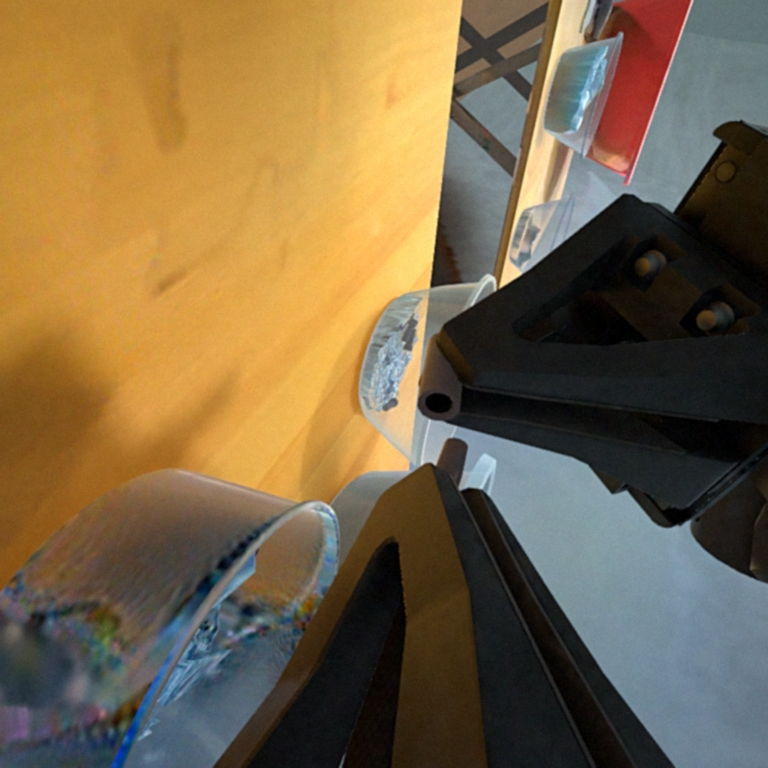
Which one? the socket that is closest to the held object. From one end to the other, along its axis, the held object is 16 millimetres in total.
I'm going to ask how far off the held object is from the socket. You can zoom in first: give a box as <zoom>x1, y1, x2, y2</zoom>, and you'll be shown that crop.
<zoom>380, 360, 520, 500</zoom>
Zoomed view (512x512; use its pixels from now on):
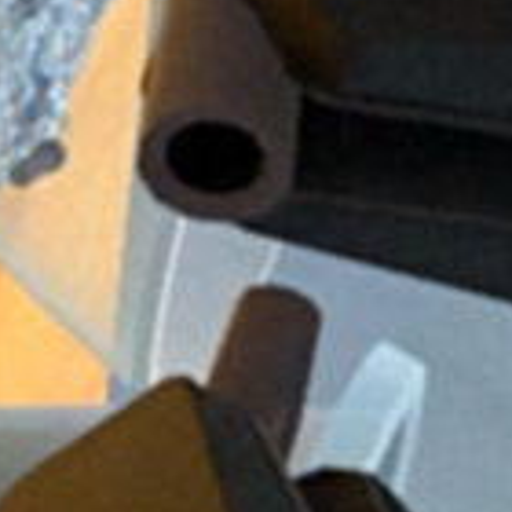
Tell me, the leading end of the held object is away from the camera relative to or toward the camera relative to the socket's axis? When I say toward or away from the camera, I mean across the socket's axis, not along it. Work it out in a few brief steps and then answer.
Leading end at (279, 311), socket at (214, 165)
Gap along the axis ≈ 7.2 mm
Pushed straight in, it lands at (288, 218)
Its miss has a component of 42.7 px away from the camera
Scale that way ≈ 13.92 px/mm
Offset = 42.7 / 13.92 = 3.1 mm
So: Away
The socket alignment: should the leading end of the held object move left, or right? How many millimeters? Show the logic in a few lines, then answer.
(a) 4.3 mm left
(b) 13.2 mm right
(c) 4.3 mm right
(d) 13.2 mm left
Leading end at (279, 311), socket at (214, 165)
Gap along the axis ≈ 7.2 mm
Pushed straight in, it lands at (288, 218)
Its miss has a component of 80.2 px right
Scale that way ≈ 18.73 px/mm
Offset = 80.2 / 18.73 = 4.3 mm
So: a
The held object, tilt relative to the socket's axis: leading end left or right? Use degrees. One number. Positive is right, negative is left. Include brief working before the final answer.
Leading end at (279, 311)
10 mm back along its center line: (232, 472)
If it were straight, that would be at (264, 460)
The difference has a component of 30.2 px left
At about 21.12 px/mm, that's 30.2 / 21.12 = 1.4 mm
Its back end leans asin(1.4 / 10) = 8° that way, so its leading end points right
So: 8
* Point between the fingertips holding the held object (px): (207, 492)
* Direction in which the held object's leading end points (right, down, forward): [0.31, -0.70, 0.64]
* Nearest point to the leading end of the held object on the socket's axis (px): (200, 257)
